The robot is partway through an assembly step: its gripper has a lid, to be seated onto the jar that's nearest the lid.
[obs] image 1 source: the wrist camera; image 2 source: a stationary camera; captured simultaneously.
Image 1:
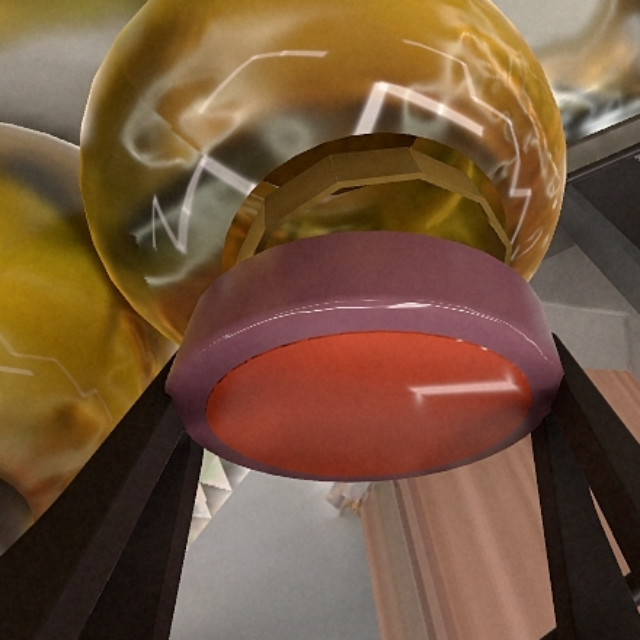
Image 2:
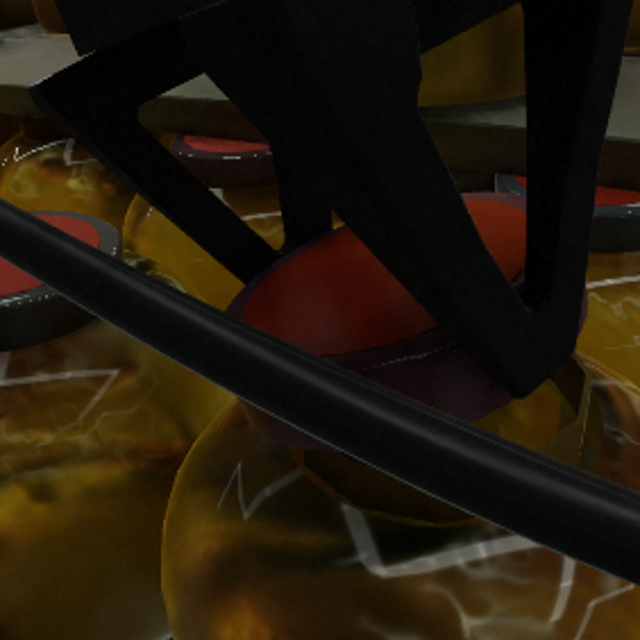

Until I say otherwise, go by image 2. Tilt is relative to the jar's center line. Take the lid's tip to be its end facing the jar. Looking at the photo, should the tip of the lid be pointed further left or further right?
It should be pointed further left.
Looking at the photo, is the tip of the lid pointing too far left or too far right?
It's pointing too far right.
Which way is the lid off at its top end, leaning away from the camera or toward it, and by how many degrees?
Away from the camera, 1.8°
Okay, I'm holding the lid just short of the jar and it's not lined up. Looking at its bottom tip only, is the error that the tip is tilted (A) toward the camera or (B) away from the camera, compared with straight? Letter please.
A
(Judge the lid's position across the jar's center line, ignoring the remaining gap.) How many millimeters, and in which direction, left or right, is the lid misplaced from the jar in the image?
6.6 mm, left
